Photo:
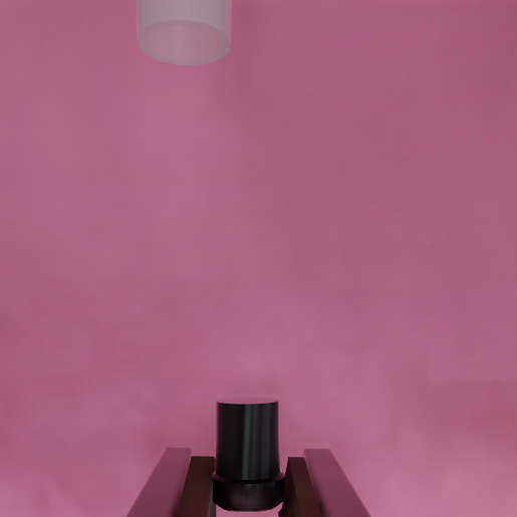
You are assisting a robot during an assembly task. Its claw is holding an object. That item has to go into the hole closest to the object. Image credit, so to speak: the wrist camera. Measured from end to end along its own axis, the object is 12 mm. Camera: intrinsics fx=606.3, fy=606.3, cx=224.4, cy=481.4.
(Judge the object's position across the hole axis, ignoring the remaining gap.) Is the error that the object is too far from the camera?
No
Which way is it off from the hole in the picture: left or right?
Right
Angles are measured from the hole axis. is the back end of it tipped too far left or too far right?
right
